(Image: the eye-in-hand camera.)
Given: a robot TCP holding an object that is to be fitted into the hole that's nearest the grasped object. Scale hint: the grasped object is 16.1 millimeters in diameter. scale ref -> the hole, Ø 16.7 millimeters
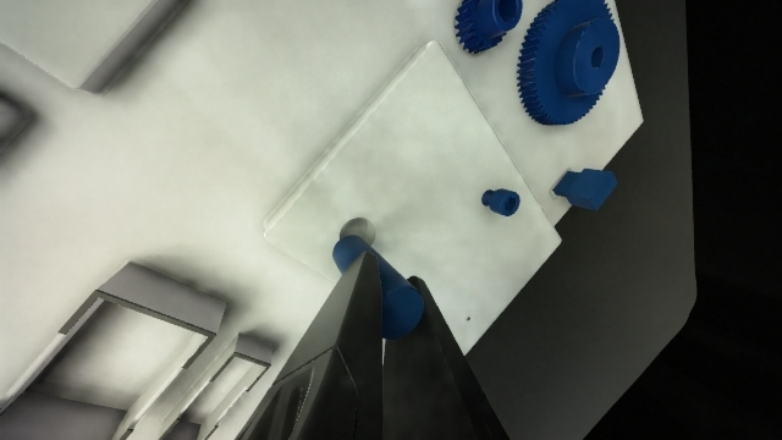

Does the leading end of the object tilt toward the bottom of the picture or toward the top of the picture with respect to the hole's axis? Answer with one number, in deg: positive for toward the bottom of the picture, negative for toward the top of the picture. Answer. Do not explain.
4
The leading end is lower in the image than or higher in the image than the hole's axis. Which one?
Lower
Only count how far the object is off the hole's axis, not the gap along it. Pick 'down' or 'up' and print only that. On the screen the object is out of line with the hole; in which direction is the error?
down
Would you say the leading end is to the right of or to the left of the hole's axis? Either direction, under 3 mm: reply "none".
Left
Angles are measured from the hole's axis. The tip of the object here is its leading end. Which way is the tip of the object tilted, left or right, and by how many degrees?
Left, 3 degrees
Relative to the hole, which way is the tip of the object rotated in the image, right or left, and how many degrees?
Left, 3 degrees
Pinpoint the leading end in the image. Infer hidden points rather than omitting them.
(350, 252)
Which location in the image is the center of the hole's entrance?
(358, 235)
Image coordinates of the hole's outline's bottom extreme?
(359, 252)
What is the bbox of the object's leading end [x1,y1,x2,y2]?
[332, 234, 367, 269]
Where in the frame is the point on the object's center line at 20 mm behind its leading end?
(364, 270)
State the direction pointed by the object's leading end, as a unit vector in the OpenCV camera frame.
[-0.41, -0.23, 0.88]
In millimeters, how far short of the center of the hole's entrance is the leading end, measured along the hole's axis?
2.8 mm
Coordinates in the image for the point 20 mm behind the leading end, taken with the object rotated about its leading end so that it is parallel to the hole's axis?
(362, 274)
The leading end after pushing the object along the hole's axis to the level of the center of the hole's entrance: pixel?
(349, 249)
